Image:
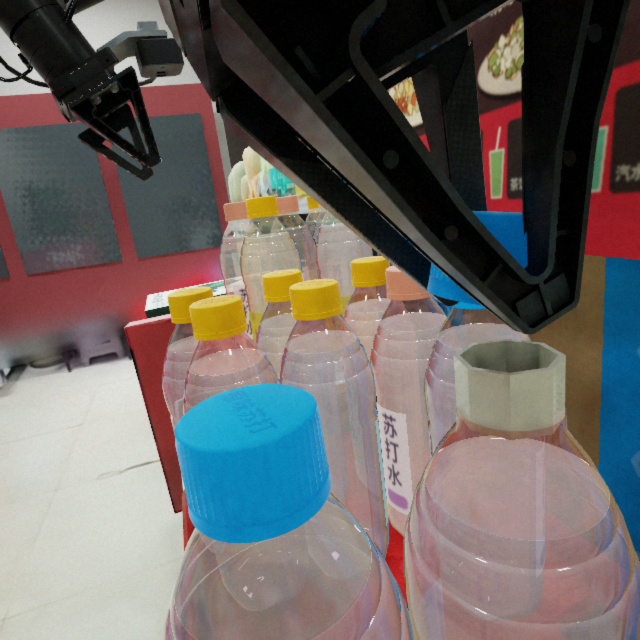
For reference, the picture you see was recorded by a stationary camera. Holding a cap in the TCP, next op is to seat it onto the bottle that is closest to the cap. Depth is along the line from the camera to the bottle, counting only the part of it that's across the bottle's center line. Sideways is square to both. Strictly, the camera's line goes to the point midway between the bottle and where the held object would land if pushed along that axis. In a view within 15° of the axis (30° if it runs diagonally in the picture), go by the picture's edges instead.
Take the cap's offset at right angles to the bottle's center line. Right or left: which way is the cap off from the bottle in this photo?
It's off to the left.
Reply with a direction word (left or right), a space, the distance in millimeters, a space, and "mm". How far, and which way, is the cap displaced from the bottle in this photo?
left 3 mm
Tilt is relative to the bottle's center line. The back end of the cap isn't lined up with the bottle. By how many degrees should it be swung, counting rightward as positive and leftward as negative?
-9°
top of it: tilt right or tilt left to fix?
left
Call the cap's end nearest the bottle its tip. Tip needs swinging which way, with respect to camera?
Away from the camera.
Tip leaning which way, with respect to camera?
Toward the camera.
